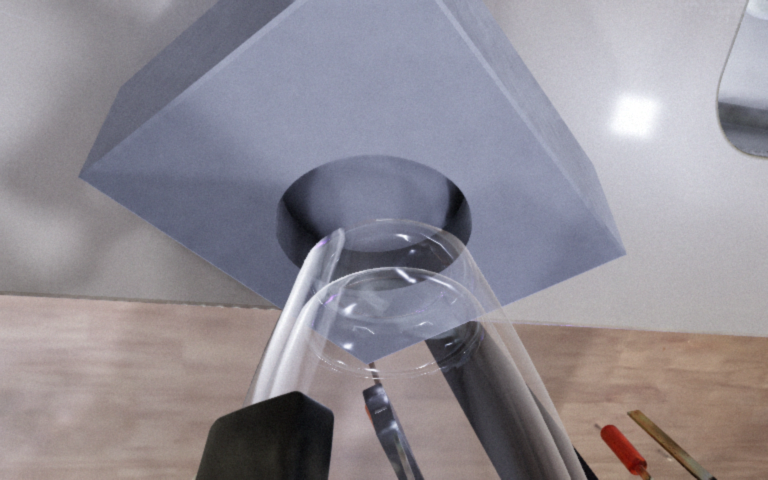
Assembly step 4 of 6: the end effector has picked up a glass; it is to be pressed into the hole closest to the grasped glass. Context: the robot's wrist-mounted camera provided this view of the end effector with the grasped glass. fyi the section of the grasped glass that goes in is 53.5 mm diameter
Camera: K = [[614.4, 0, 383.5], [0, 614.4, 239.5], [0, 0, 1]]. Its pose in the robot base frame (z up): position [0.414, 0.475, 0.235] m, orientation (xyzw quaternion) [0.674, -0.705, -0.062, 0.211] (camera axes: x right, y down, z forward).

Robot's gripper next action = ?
Tilt the glass's tail end 2° to the left and 3° further from the camera, pivoting on its leading end. Shift the glass 3.1 mm to the left and 4.4 mm nearer to the camera. Then push it straight in.
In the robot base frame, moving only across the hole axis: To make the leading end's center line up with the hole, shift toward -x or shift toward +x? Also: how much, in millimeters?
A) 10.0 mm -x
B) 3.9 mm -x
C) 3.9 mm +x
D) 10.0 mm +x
C
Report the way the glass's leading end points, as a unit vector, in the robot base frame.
[0.38, -0.15, -0.91]
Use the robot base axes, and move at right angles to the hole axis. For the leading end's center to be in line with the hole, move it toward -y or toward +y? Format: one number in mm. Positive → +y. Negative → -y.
+3.5
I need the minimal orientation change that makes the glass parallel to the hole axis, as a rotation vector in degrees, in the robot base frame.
[-2, -3, 0]
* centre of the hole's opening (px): [373, 230]
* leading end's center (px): [385, 277]
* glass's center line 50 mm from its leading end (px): [398, 455]
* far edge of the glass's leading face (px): [386, 329]
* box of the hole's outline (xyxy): [274, 155, 472, 290]
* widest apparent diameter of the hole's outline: 198 px
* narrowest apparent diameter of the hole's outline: 135 px
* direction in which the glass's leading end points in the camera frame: [-0.05, -0.70, 0.71]
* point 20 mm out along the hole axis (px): [373, 288]
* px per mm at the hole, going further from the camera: 2.5
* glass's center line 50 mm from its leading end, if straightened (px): [390, 461]
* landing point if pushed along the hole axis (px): [385, 241]
